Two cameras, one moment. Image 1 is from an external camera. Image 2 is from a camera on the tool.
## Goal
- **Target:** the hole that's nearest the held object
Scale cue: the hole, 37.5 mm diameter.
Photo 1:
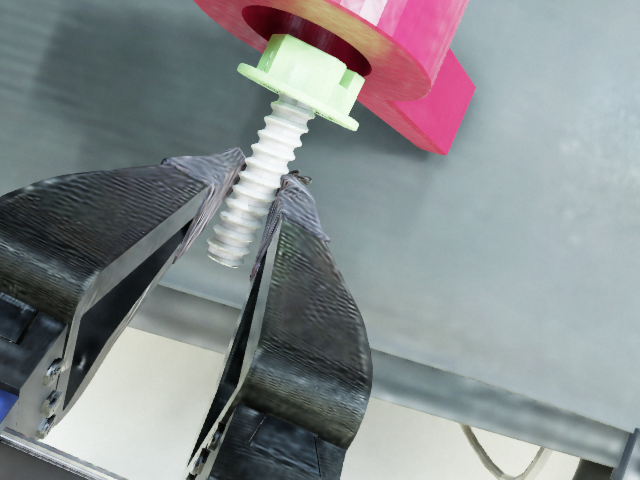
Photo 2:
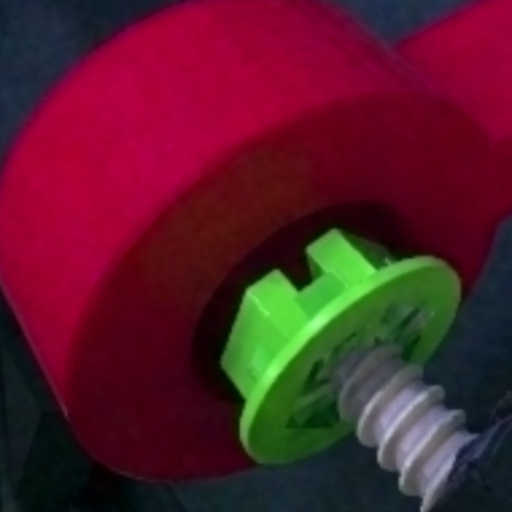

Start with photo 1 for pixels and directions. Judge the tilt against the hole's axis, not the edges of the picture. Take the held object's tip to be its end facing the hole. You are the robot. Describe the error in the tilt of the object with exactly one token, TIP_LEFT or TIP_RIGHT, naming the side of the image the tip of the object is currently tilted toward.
TIP_RIGHT

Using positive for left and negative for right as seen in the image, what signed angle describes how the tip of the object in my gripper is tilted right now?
-3°

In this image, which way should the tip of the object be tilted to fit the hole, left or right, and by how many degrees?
Left, 3 degrees

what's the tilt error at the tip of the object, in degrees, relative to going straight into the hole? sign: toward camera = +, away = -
+8°

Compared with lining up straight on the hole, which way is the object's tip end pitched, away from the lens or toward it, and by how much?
Toward the lens, 8°

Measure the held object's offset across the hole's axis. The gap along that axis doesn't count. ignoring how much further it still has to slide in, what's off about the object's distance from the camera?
it's too close

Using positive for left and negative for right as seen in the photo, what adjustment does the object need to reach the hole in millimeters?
+4.1 mm

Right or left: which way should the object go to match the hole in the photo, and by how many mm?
Left, 4.1 mm

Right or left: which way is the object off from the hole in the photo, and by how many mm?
Right, 4.1 mm
